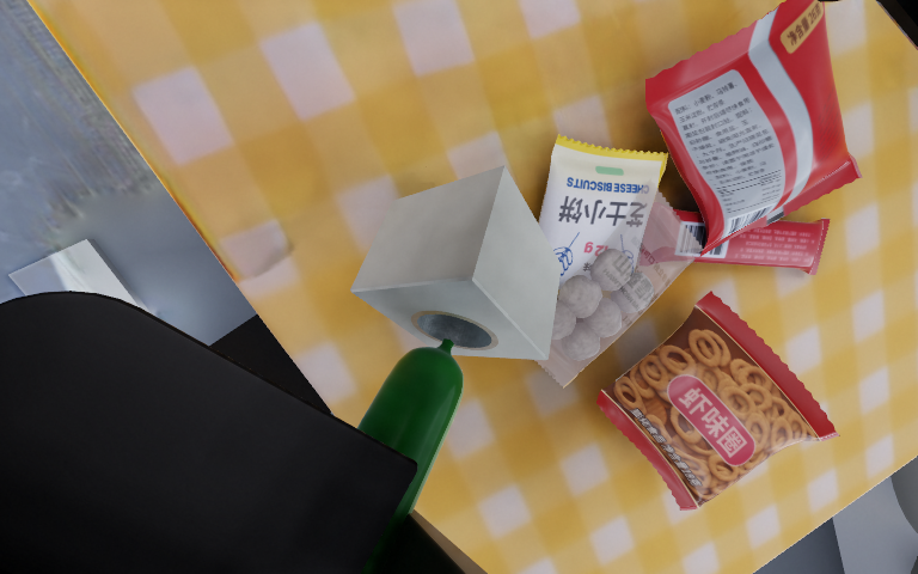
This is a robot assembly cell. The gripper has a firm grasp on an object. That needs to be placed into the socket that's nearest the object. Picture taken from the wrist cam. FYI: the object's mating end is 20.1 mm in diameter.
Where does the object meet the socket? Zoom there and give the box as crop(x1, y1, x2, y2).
crop(350, 260, 580, 490)
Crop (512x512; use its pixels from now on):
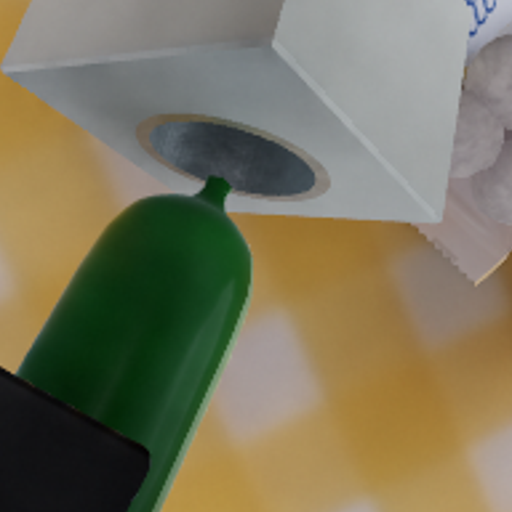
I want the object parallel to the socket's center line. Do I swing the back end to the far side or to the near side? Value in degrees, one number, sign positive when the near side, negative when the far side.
-1
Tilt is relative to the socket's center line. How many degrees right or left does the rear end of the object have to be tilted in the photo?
10° right.
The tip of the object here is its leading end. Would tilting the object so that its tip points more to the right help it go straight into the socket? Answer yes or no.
no
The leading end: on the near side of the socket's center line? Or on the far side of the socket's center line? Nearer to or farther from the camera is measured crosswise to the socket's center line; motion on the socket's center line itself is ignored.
far side
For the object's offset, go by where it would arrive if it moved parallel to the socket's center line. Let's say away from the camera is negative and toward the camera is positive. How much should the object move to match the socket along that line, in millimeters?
+4 mm
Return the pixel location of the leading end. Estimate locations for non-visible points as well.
(222, 177)
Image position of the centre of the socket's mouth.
(231, 161)
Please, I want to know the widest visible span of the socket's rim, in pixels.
172 px
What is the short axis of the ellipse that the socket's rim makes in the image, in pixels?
60 px
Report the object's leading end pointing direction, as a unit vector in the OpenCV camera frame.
[0.42, -0.78, 0.47]
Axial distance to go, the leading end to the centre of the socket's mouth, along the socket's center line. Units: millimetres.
1 mm
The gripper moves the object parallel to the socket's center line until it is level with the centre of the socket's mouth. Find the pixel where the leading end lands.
(225, 169)
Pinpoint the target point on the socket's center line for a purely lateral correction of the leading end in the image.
(229, 169)
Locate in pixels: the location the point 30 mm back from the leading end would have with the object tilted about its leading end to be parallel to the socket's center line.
(152, 414)
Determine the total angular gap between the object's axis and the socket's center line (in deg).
10°
